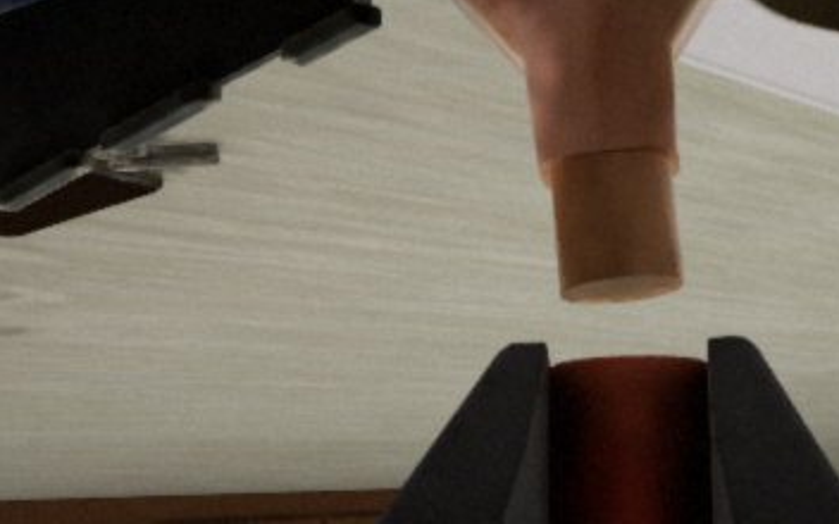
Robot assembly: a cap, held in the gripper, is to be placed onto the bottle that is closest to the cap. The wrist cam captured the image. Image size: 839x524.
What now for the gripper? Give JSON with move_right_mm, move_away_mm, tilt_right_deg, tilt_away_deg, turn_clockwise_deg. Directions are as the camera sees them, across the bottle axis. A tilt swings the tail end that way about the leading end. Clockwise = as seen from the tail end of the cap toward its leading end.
{"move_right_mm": 0.1, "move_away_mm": 0.3, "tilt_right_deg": 5, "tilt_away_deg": -3, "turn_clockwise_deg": 0}
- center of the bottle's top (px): (622, 290)
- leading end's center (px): (629, 362)
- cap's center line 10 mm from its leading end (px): (631, 505)
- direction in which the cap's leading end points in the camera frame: [-0.03, -0.95, 0.30]
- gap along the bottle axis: 5 mm
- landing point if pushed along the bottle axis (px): (621, 289)
